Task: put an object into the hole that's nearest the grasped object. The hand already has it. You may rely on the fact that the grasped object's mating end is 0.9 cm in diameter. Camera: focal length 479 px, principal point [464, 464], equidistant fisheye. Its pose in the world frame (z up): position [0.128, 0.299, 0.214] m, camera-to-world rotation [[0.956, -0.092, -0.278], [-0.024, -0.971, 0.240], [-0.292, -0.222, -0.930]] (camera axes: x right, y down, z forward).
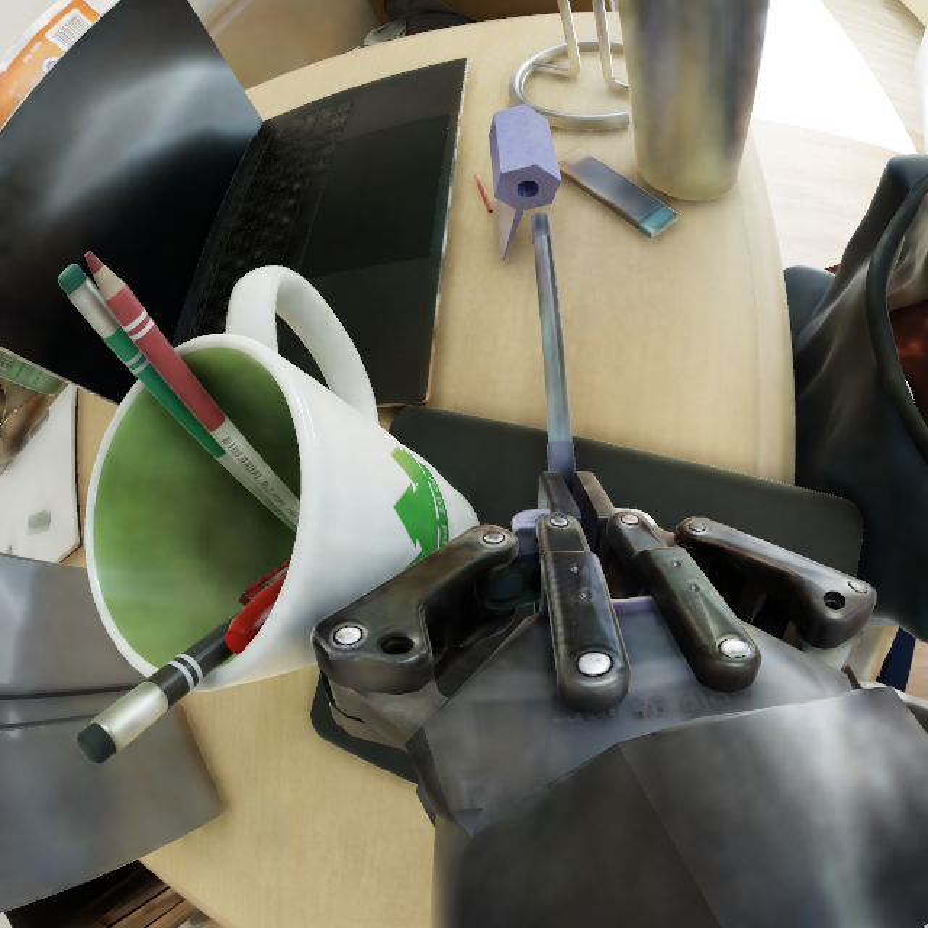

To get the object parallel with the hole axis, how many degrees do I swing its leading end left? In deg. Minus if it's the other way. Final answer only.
1

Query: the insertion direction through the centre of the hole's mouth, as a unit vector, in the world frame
[0.00, 1.00, 0.00]

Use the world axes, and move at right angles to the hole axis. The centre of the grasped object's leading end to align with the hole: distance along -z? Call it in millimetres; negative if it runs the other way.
2.6

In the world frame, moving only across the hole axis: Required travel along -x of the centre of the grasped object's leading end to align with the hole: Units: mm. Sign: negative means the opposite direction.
3.9

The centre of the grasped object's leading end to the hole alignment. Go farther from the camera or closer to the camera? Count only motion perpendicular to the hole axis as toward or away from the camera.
farther

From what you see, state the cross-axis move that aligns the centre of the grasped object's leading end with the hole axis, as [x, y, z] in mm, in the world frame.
[-3.9, 0.0, -2.6]

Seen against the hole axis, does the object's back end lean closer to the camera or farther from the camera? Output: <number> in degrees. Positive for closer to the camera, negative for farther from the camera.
-1
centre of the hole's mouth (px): [527, 189]
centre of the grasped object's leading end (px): [539, 217]
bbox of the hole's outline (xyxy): [515, 180, 539, 197]
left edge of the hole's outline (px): [515, 190]
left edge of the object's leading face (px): [529, 218]
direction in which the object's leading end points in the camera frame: [-0.01, -0.98, 0.22]
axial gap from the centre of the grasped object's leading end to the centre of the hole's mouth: 23.5 mm
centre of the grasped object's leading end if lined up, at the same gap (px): [532, 221]
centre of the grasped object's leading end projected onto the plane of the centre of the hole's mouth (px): [534, 184]
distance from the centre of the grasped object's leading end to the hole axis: 4.7 mm
